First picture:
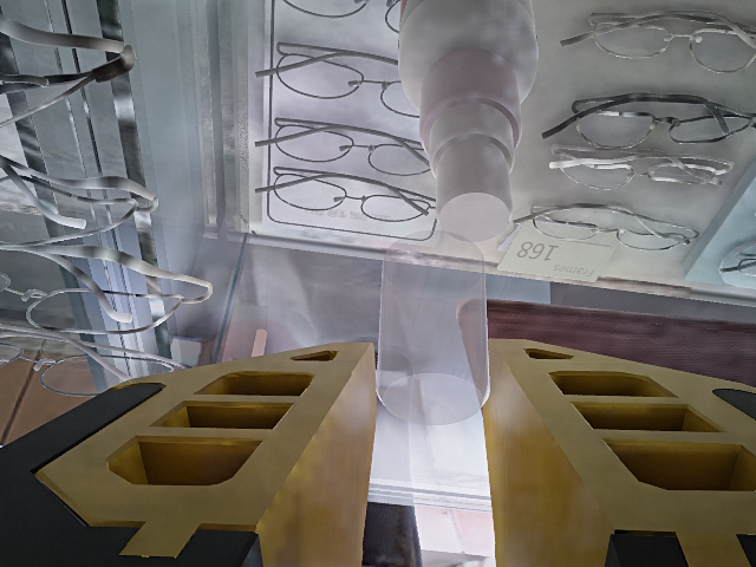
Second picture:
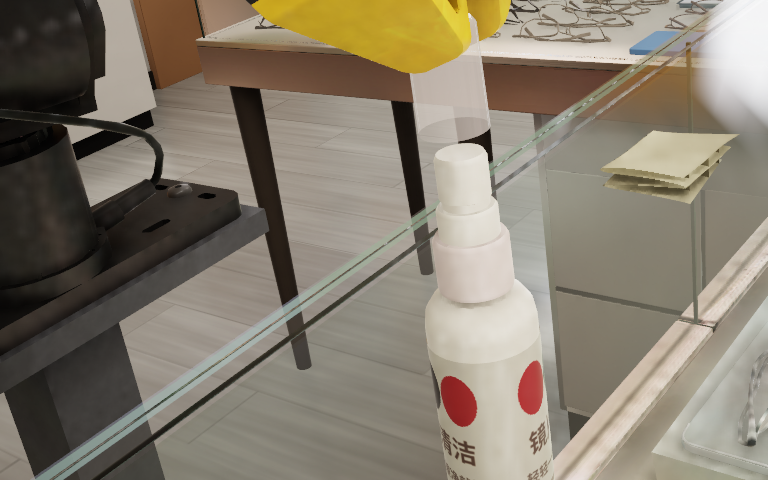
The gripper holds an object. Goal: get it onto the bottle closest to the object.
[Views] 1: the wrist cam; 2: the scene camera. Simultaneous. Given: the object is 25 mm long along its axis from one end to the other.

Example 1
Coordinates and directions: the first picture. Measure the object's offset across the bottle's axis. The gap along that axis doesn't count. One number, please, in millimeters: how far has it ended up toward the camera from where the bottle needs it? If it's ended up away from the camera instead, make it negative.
-2.3 mm
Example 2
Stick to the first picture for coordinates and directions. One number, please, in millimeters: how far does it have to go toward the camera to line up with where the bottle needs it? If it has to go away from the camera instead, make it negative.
+2.3 mm
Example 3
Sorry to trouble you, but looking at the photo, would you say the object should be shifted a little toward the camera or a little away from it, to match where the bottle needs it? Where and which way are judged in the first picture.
toward
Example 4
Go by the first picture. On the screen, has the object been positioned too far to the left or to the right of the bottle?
It has been positioned too far to the left.
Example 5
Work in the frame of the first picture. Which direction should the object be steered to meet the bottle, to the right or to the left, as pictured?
It should be steered to the right.
